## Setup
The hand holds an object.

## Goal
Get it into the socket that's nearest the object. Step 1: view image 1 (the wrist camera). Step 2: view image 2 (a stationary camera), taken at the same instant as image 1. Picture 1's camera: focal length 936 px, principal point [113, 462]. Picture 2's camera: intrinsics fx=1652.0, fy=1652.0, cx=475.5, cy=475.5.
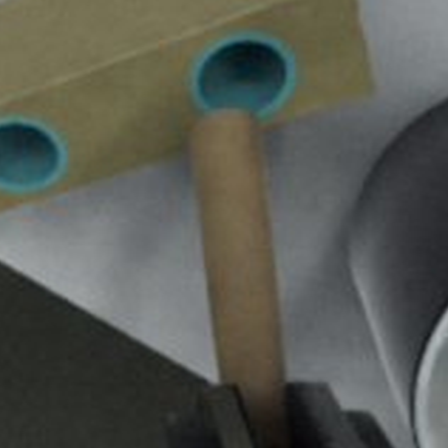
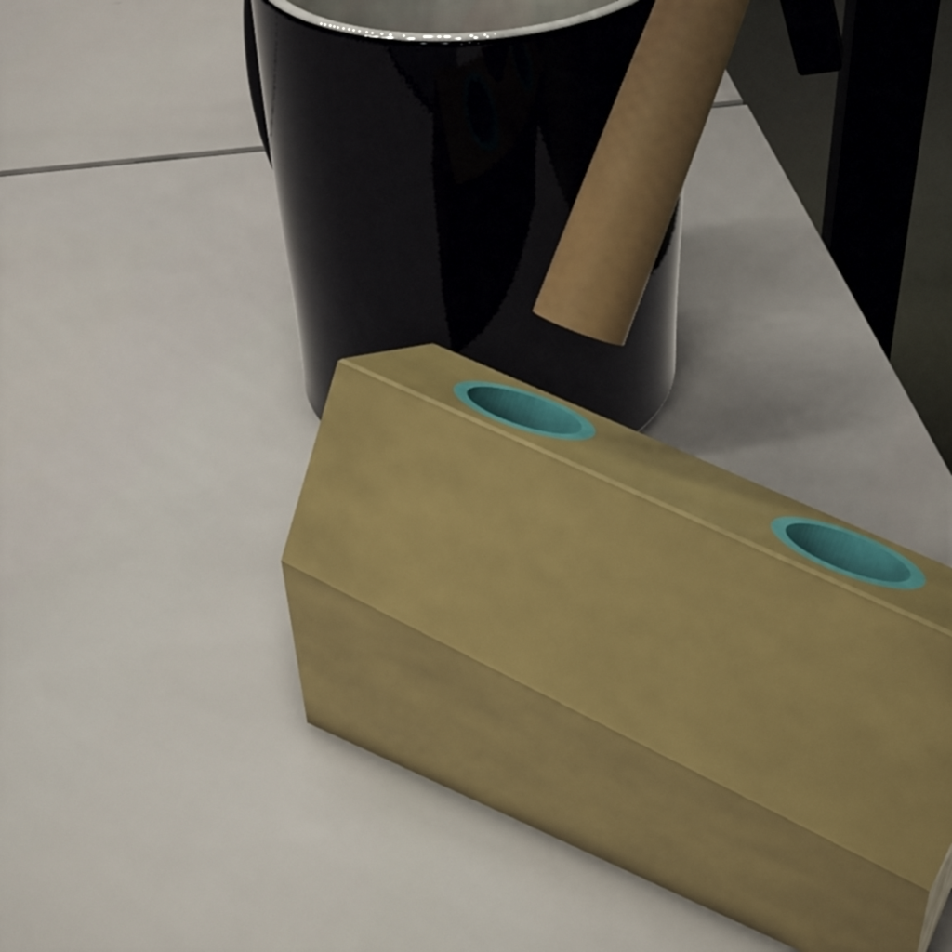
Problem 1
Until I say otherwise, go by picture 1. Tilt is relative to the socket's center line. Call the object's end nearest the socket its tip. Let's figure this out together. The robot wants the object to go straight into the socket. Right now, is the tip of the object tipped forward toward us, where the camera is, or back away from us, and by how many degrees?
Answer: Forward toward us, 6 degrees.

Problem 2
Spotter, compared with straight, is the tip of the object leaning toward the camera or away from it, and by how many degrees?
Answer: Toward the camera, 6°

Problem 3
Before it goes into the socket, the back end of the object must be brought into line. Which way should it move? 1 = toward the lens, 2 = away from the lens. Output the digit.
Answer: 1

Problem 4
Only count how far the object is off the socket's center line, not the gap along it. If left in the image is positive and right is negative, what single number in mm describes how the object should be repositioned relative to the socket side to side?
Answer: -5 mm

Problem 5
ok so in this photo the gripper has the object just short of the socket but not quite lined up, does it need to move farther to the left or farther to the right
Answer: farther to the right
